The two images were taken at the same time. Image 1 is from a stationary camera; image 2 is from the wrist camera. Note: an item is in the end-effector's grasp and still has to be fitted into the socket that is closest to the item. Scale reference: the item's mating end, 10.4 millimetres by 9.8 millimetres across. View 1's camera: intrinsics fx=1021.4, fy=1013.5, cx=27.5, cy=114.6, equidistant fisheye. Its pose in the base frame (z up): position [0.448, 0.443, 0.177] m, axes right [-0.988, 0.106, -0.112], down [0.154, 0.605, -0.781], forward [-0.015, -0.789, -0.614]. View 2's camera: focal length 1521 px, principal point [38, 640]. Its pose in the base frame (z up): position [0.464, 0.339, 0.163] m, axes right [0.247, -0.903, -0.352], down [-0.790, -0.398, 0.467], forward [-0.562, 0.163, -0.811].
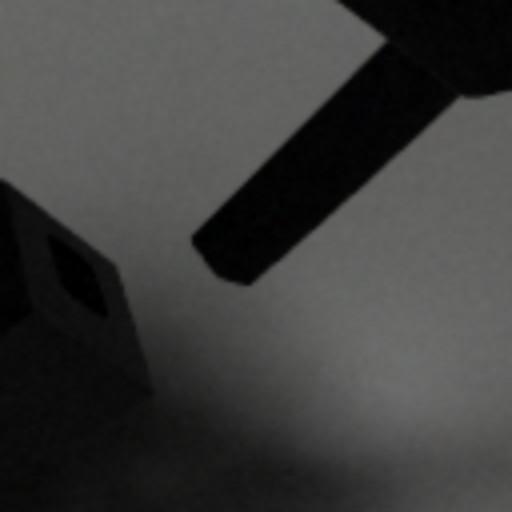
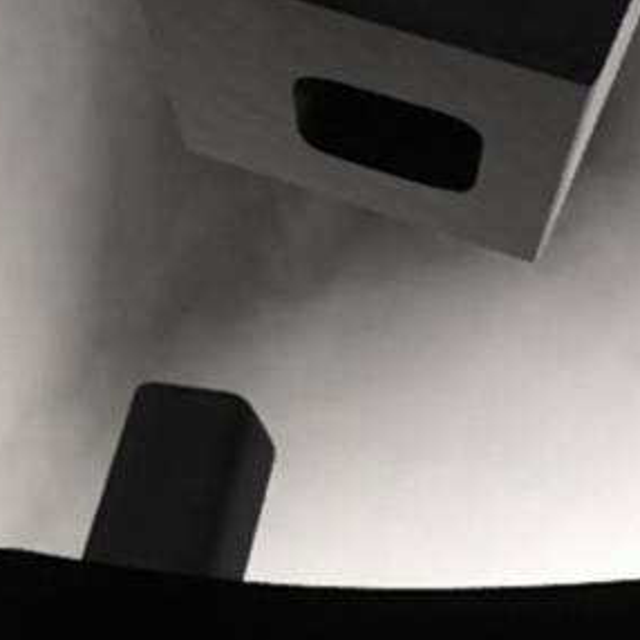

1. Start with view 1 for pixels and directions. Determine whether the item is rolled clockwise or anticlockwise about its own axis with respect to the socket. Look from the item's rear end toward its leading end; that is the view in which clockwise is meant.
anticlockwise
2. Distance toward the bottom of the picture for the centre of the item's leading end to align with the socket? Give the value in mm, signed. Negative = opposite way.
-9.3
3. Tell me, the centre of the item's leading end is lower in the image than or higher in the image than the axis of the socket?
lower
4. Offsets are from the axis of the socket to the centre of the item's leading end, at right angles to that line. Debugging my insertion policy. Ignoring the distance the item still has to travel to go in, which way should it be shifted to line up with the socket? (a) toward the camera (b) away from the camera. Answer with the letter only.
a
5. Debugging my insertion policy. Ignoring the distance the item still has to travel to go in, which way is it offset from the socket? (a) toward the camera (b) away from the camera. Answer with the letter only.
b
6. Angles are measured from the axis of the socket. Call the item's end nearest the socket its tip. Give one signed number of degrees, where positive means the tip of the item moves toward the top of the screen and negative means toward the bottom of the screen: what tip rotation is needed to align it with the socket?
9.6
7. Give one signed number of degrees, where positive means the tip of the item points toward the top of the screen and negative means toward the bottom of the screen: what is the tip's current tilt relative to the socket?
-9.6
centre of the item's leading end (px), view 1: [217, 265]
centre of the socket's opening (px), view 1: [78, 276]
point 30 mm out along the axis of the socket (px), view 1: [255, 158]
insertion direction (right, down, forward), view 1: [-0.76, 0.57, 0.31]
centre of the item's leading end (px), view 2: [211, 409]
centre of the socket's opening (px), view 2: [385, 136]
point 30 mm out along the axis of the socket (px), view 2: [187, 617]
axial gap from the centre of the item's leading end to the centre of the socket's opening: 16.8 mm
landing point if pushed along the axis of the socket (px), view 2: [312, 165]
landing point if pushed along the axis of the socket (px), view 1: [120, 327]
